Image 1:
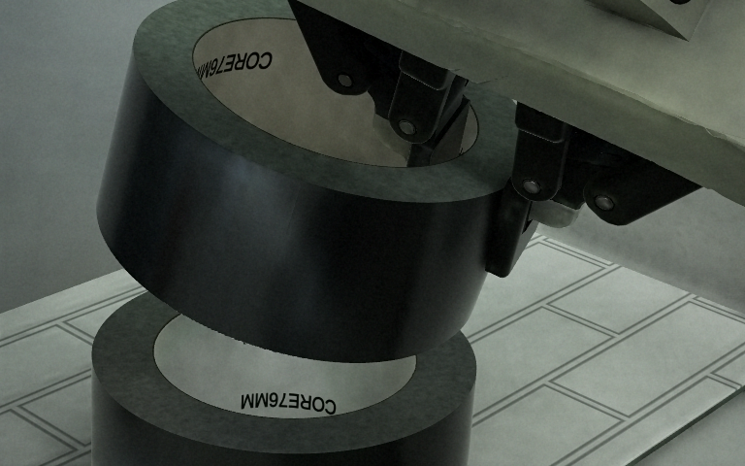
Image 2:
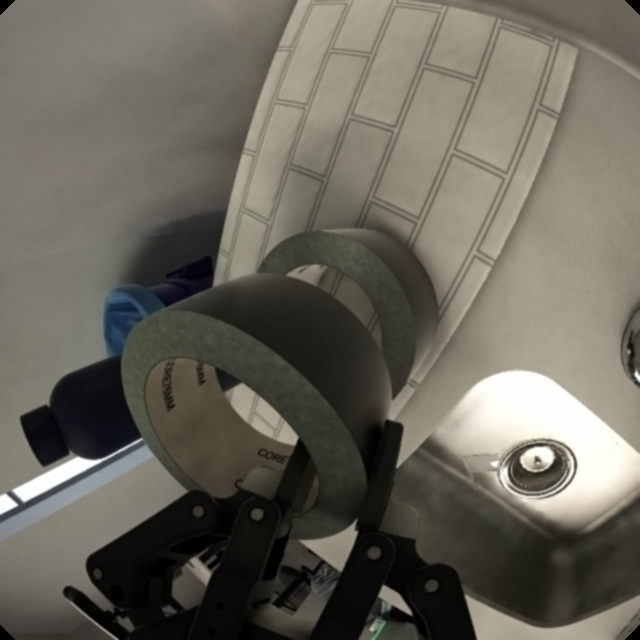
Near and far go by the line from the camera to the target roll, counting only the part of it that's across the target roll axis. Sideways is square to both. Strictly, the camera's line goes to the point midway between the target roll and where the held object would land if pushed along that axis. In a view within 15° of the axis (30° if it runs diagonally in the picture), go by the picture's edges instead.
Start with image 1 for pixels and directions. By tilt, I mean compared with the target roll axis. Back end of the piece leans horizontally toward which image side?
Right
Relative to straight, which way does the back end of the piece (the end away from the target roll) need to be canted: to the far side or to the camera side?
Far side
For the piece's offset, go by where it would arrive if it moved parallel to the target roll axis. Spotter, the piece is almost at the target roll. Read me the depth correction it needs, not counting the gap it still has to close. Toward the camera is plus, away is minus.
-14.0 mm
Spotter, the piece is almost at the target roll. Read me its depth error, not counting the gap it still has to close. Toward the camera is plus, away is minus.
+14.0 mm
